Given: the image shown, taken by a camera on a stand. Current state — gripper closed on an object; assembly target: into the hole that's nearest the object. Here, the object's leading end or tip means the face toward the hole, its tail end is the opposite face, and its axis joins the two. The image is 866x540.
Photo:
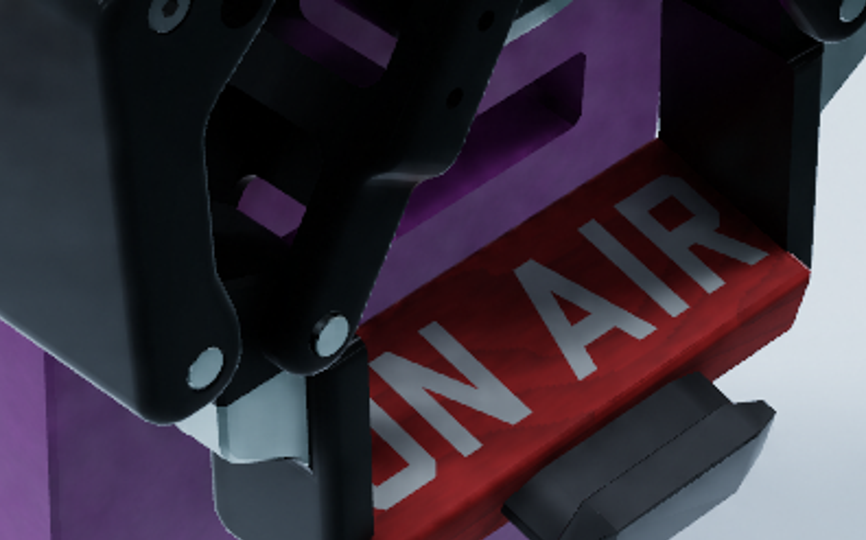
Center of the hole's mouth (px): (376, 215)
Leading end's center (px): (443, 292)
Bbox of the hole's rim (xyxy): [152, 47, 586, 393]
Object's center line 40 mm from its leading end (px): (670, 505)
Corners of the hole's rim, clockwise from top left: (152, 317), (586, 47), (580, 122), (153, 393)
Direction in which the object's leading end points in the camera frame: [-0.68, -0.65, 0.33]
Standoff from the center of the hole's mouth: 17.0 mm
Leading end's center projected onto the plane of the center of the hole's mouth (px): (347, 222)
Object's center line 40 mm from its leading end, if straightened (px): (681, 464)

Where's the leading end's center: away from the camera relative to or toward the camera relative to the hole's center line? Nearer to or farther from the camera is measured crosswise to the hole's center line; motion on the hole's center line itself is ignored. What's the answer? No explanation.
Toward

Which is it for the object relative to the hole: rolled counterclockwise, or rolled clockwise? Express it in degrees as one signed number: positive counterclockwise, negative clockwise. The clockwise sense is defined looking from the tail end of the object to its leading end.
0

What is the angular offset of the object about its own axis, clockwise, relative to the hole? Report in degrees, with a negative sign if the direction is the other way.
0

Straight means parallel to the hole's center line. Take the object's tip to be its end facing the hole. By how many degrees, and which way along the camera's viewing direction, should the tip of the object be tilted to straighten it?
8° away from the camera

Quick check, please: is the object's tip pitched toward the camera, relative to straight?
Yes
